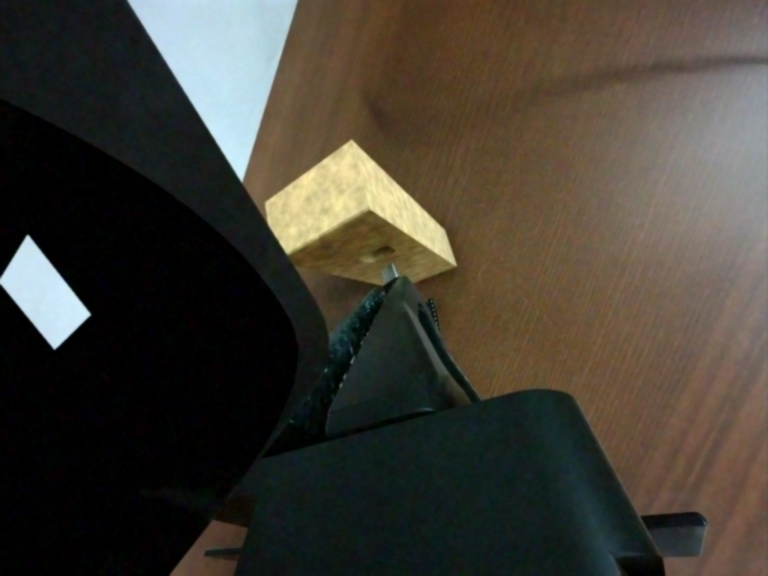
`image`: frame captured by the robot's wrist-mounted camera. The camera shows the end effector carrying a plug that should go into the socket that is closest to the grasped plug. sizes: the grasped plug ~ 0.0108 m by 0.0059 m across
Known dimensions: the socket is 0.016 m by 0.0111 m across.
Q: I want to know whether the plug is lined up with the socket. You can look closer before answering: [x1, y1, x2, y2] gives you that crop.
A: [350, 210, 450, 310]
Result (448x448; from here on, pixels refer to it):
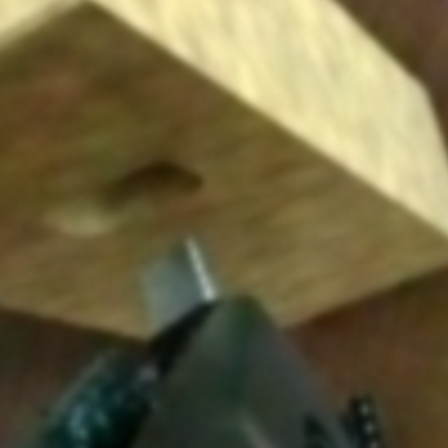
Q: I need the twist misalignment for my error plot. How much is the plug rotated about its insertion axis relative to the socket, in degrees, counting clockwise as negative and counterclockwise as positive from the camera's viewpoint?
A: 15°
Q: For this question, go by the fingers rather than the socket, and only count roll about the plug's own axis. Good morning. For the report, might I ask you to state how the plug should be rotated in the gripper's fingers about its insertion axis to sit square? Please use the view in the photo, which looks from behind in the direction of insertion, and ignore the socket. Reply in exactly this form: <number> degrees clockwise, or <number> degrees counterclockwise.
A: 16 degrees clockwise
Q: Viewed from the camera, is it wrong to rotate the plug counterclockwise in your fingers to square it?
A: Yes
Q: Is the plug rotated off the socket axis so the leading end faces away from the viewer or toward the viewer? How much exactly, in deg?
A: away, 3 degrees
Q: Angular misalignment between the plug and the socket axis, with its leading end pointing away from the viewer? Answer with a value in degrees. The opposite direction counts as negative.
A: +3
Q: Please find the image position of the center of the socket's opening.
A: (123, 200)
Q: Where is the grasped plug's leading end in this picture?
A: (167, 256)
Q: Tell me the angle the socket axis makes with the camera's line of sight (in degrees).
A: 68 degrees
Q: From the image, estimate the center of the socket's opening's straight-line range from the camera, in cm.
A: 12.7 cm
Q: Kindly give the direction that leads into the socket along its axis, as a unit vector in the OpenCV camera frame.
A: [-0.24, -0.94, 0.25]
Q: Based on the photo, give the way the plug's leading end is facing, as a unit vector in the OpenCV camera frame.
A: [-0.32, -0.90, 0.30]
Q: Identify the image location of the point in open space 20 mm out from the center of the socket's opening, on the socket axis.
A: (171, 383)
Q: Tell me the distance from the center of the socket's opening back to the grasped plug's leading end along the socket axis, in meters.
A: 0.0072 m
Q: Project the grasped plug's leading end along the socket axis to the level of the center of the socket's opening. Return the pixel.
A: (150, 192)
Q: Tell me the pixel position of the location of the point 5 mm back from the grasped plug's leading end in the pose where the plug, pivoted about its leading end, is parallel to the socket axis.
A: (179, 301)
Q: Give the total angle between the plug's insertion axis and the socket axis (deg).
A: 6 degrees
